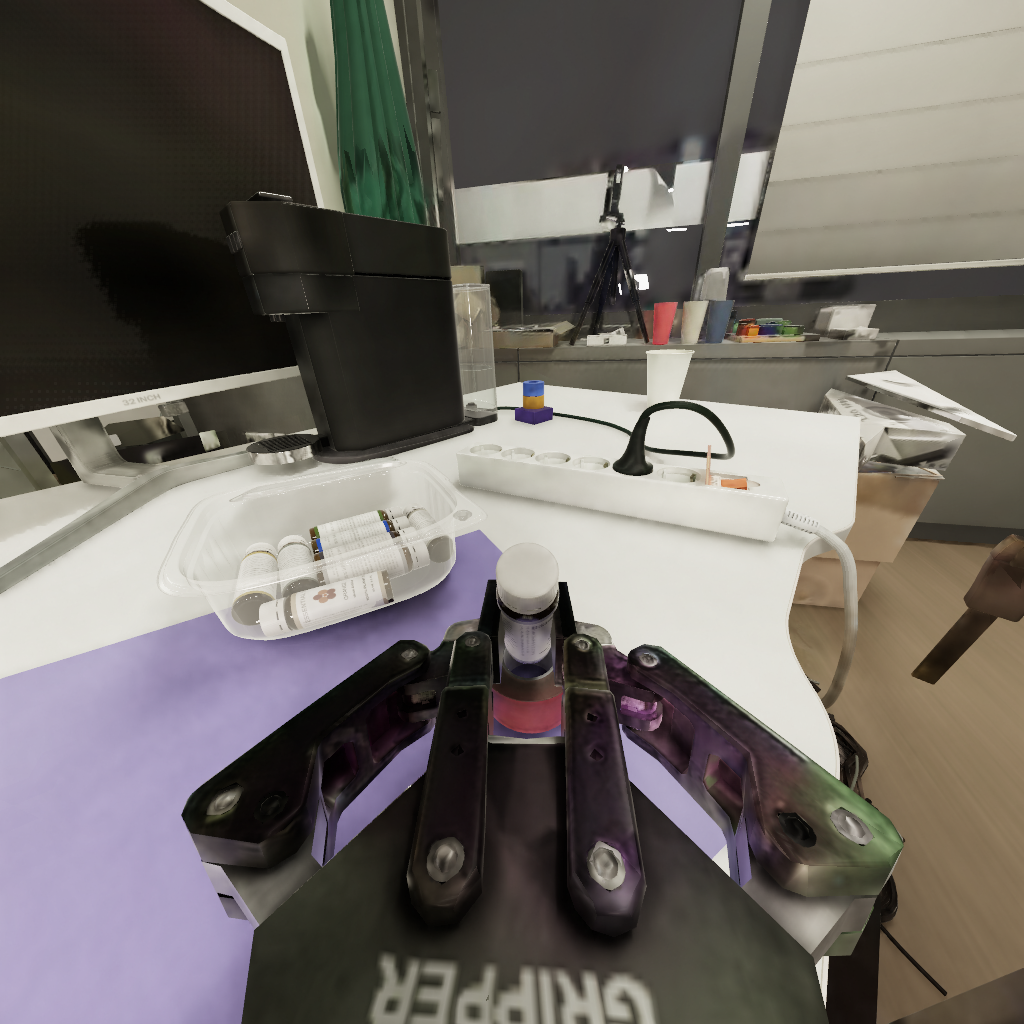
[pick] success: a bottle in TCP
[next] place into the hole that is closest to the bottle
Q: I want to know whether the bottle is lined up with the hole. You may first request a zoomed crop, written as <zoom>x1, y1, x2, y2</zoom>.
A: <zoom>360, 450, 660, 750</zoom>
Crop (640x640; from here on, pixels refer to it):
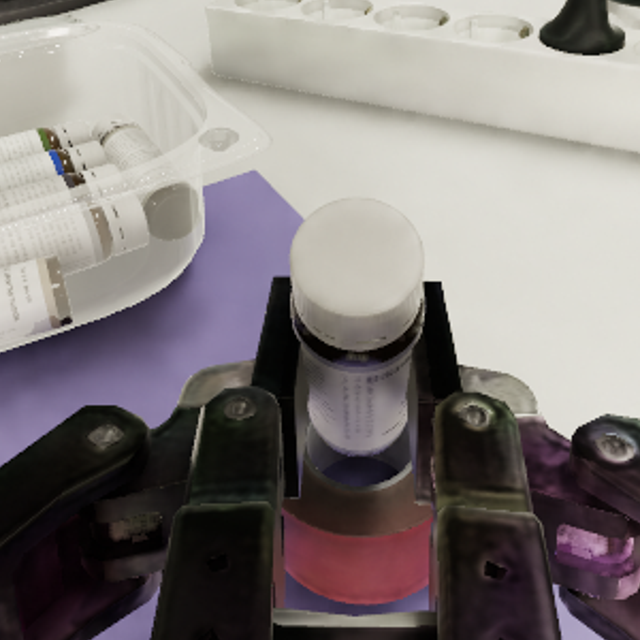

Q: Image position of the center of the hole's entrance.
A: [361, 436]

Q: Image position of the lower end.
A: [358, 406]

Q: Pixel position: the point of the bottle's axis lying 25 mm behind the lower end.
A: [358, 369]

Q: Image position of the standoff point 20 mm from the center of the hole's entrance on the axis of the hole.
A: [360, 375]

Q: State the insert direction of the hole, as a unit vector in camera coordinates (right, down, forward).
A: [0.03, 0.88, 0.48]

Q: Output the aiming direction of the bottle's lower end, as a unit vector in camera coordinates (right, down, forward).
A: [0.04, 0.60, 0.80]

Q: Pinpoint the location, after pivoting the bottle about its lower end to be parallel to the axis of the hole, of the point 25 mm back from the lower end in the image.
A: [357, 326]

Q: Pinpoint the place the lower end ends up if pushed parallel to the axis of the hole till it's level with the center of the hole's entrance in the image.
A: [359, 430]

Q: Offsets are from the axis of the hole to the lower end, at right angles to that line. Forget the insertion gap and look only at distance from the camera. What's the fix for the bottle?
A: Move it toward the camera.

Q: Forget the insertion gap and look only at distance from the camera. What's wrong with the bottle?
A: Too far from the camera.

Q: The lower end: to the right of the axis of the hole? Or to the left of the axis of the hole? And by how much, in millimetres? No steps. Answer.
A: left, 0.6 mm

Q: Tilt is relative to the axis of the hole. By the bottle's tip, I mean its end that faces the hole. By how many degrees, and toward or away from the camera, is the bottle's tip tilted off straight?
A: 25 degrees, away from the camera.

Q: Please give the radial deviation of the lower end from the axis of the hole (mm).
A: 1.8 mm
